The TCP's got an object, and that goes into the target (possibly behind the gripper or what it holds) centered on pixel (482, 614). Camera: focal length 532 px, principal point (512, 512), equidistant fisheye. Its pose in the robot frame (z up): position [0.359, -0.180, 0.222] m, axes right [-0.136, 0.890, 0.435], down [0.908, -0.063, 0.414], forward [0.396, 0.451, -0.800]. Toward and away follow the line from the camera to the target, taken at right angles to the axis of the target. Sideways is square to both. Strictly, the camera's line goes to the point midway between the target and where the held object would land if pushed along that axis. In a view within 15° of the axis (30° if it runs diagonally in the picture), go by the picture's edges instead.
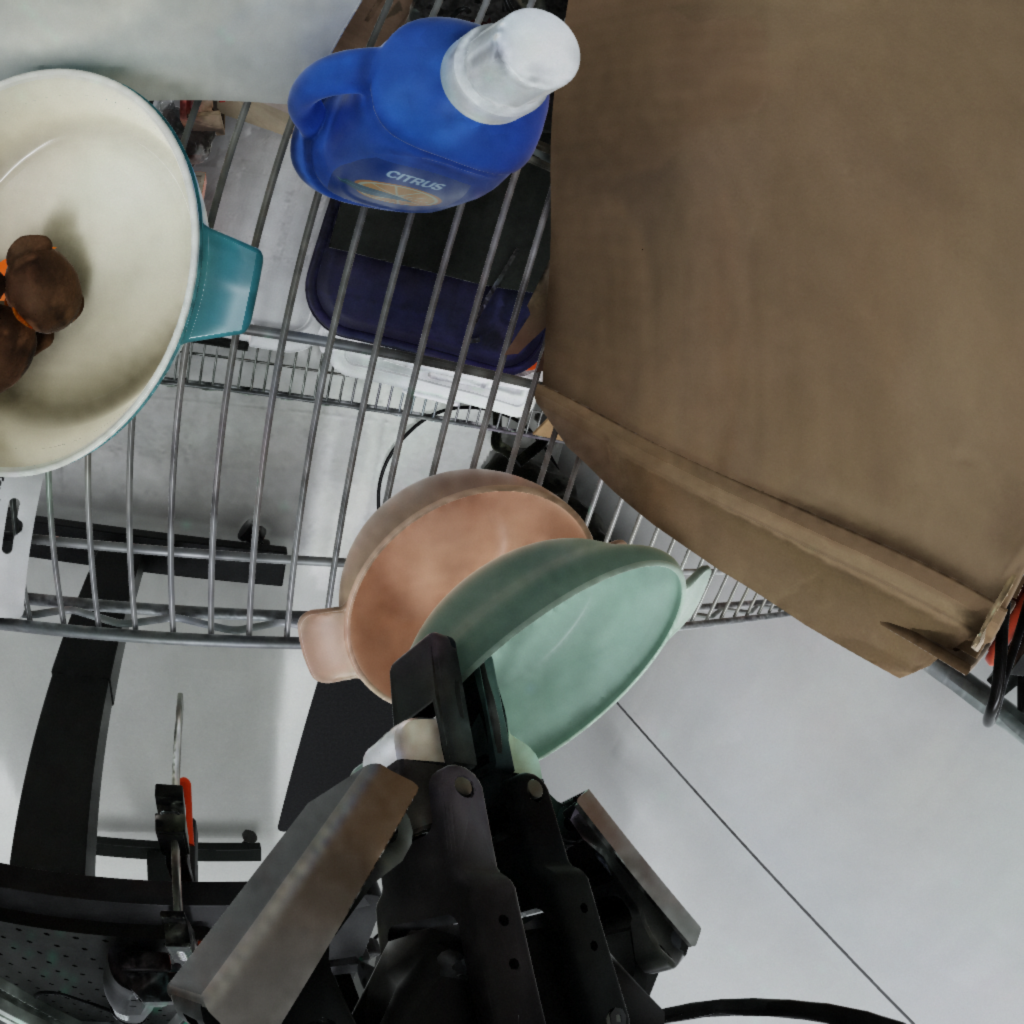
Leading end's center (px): (502, 621)
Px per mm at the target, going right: 2.3
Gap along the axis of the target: 23.3 mm
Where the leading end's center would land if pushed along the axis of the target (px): (478, 589)
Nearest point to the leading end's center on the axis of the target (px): (505, 646)
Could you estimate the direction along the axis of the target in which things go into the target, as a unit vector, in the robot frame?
[0.00, 0.00, -1.00]
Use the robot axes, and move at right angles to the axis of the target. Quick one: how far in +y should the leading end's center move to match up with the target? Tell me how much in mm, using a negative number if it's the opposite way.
3.2
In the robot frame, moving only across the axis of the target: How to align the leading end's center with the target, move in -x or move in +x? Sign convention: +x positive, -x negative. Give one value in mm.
13.2
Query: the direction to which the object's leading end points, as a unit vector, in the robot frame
[-0.20, -0.18, -0.96]
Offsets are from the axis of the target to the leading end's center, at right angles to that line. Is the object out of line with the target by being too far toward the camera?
Yes
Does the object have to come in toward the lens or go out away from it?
out
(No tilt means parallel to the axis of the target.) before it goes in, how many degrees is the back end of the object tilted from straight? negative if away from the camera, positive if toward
-16°
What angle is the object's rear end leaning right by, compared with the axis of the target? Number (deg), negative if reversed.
2
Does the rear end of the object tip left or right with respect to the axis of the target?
Right
